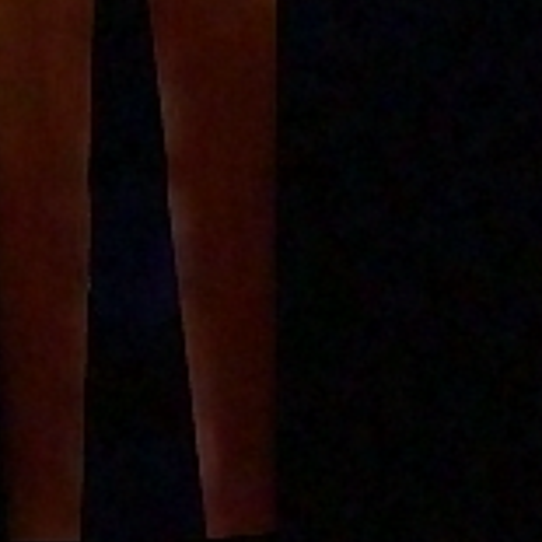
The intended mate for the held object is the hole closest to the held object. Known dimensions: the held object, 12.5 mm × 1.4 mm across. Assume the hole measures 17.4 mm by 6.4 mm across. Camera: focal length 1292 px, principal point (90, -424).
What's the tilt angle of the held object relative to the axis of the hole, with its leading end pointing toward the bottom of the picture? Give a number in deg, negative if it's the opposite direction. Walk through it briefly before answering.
Leading end at (156, 317)
30 mm back along its center line: (147, 77)
If it were straight, that would be at (156, 248)
The difference has a component of 181.4 px toward the top of the picture
At about 13.3 px/mm, that's 181.4 / 13.3 = 13.6 mm
Its rear end leans asin(13.6 / 30) = 27° that way, so its leading end points toward the bottom of the picture
=> 27
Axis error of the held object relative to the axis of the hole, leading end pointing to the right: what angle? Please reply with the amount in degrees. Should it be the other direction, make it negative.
1
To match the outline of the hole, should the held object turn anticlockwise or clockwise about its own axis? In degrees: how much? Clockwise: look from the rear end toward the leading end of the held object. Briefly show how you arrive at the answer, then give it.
Across its leading end, its midline runs from (115, 329) to (196, 306)
Matched to the hole, that would run from (113, 319) to (198, 316)
So it's rolled about 14° anticlockwise
=> clockwise, 14°
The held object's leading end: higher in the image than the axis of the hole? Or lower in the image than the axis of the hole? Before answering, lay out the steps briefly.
Leading end at (156, 317), hole at (162, 394)
Gap along the axis ≈ 11.1 mm
Pushed straight in, it lands at (156, 337)
Its miss has a component of 57.6 px toward the top of the picture
Scale that way ≈ 11.72 px/mm
Offset = 57.6 / 11.72 = 4.9 mm
=> higher
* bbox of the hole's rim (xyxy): [73, 354, 254, 436]
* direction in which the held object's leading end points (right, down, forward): [0.04, 0.91, 0.41]
